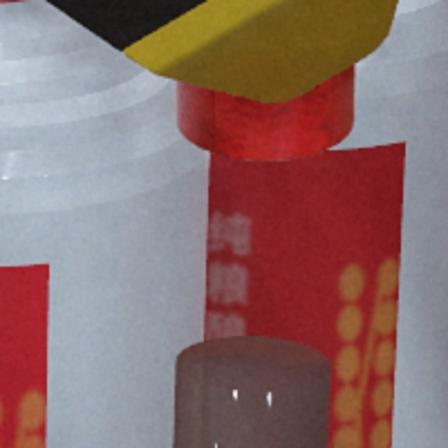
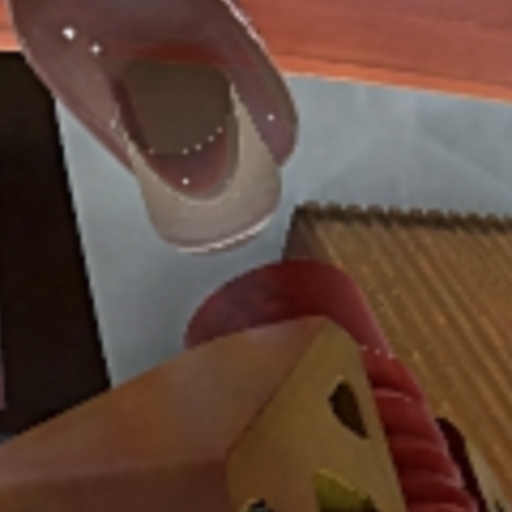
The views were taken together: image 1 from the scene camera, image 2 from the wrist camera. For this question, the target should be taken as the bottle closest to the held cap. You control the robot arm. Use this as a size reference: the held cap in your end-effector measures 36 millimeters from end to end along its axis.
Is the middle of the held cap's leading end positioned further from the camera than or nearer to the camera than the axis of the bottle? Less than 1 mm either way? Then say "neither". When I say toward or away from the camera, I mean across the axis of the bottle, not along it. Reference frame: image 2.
neither
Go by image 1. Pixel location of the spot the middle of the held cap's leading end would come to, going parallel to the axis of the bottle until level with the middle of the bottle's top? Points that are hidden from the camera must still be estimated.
x=256, y=362
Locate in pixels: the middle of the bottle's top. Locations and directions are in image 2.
x=215, y=196
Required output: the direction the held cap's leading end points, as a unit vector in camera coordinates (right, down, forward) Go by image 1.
[-0.01, 0.89, 0.45]
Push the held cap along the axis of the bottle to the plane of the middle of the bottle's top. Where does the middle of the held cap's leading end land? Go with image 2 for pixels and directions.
x=216, y=193
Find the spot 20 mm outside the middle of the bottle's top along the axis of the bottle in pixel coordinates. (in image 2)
x=251, y=281
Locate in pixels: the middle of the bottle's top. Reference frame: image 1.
x=253, y=363
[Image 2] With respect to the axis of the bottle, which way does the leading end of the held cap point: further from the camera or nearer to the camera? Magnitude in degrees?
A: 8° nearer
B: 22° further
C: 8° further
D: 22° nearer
A
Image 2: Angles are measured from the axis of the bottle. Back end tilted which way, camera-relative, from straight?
Away from the camera.
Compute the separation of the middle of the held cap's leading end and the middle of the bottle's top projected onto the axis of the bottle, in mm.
30
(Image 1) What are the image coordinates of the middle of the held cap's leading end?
x=264, y=124
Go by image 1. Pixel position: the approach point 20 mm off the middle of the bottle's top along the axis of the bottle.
x=258, y=204
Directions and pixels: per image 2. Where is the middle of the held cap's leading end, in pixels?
x=274, y=328
